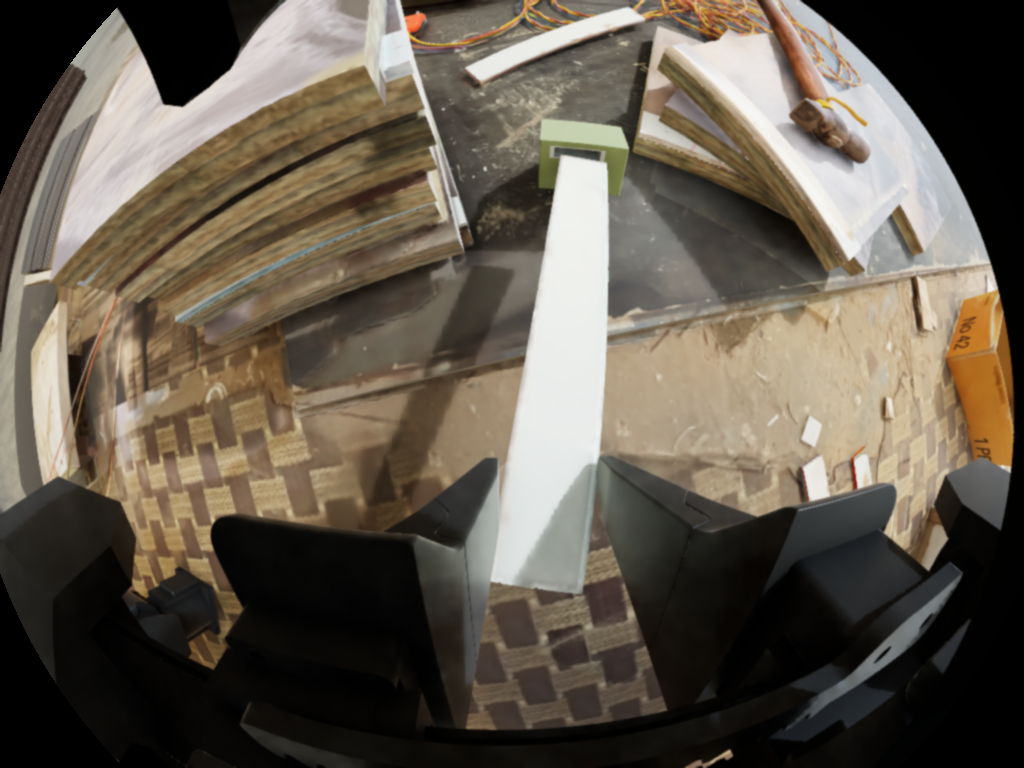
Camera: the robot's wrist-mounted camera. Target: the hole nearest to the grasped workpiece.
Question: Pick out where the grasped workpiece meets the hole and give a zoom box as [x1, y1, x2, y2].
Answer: [510, 110, 650, 250]
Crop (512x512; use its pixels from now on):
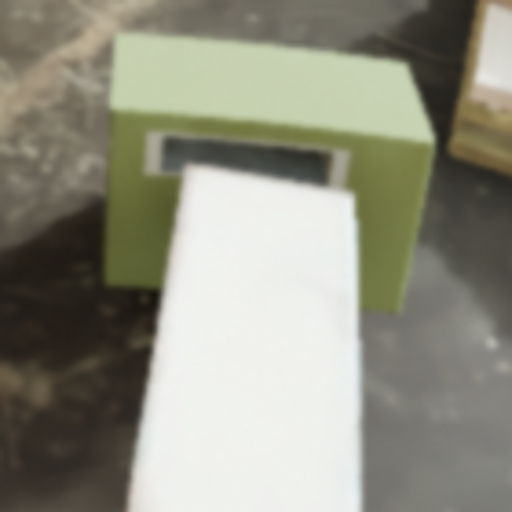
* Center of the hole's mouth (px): (246, 161)
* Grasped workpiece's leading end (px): (267, 192)
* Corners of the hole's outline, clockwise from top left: (163, 135), (333, 152), (328, 187), (160, 171)
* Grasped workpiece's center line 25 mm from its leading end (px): (262, 267)
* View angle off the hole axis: 26.0 degrees
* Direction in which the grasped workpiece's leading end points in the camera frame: [0.17, -0.88, 0.45]
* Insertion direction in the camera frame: [0.09, -0.87, 0.48]
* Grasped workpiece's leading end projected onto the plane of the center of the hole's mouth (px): (263, 162)

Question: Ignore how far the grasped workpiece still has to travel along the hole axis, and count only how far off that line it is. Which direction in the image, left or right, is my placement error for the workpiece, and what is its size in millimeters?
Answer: Right, 3 mm

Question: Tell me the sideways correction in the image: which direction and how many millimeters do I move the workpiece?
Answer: Left, 3 mm

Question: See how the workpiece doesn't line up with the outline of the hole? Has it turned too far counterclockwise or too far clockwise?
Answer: clockwise

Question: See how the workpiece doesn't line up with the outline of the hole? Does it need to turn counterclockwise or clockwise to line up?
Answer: counterclockwise

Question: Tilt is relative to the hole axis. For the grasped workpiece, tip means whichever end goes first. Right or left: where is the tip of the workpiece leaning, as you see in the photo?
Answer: right
